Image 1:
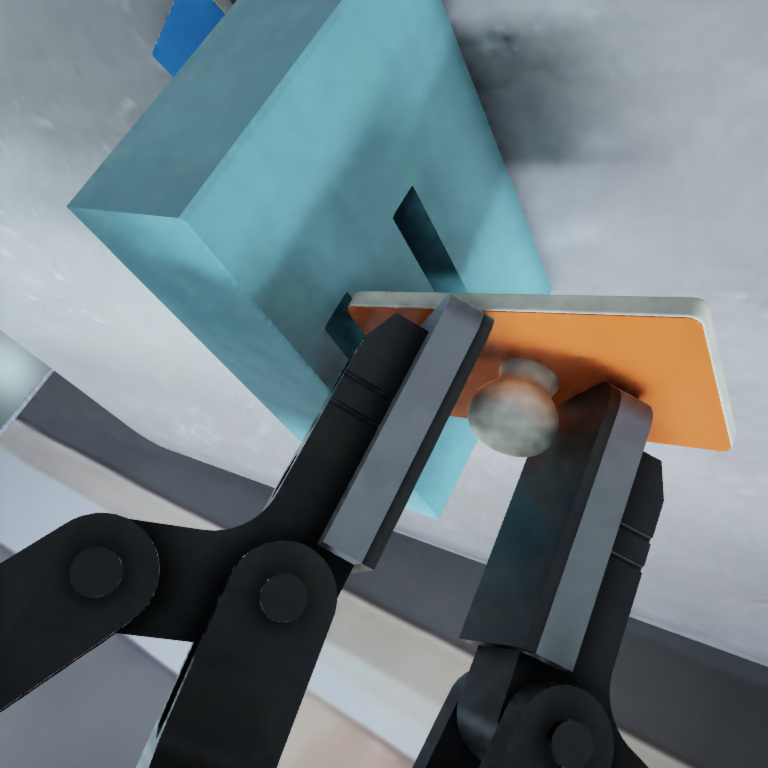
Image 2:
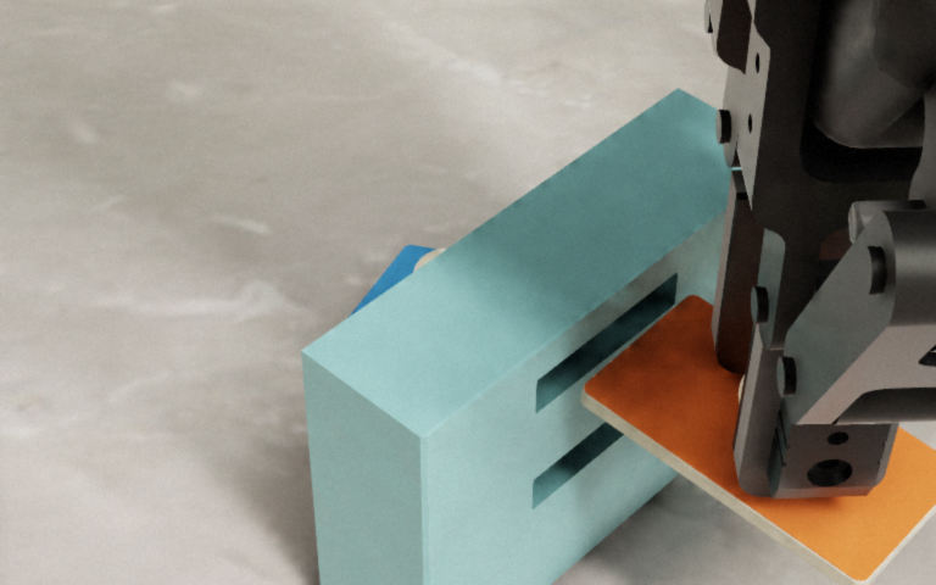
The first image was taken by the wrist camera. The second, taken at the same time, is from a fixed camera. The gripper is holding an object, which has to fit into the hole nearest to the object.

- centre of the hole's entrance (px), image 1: (380,370)
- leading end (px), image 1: (389,356)
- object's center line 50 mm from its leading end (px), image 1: (695,380)
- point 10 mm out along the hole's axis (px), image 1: (427,380)
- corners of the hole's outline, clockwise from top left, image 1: (346,290), (426,403), (408,436), (323,328)
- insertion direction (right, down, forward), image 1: [-0.79, -0.19, 0.58]
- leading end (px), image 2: (635,344)
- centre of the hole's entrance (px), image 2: (608,341)
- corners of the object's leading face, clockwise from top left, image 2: (578,387), (691,291), (688,304), (576,401)
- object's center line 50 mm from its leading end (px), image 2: (895,520)
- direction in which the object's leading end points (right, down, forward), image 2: [-0.75, -0.52, 0.40]
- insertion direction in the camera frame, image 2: [-0.72, -0.48, 0.50]
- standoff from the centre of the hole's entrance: 3 mm
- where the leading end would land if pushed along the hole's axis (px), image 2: (621,336)
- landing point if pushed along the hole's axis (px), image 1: (375,353)
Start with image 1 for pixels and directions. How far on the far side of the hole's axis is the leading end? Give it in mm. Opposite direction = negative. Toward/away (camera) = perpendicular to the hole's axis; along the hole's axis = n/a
-2
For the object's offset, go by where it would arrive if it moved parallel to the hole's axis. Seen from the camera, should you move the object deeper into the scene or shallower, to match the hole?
Deeper
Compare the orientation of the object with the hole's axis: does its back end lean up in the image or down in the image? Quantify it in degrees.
up, 6°
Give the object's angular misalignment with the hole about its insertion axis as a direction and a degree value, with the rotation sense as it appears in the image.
clockwise 2 deg
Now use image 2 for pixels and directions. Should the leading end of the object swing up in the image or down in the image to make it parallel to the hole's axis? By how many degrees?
down, 1°
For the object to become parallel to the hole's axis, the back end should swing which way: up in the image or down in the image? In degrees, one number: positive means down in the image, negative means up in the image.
-1
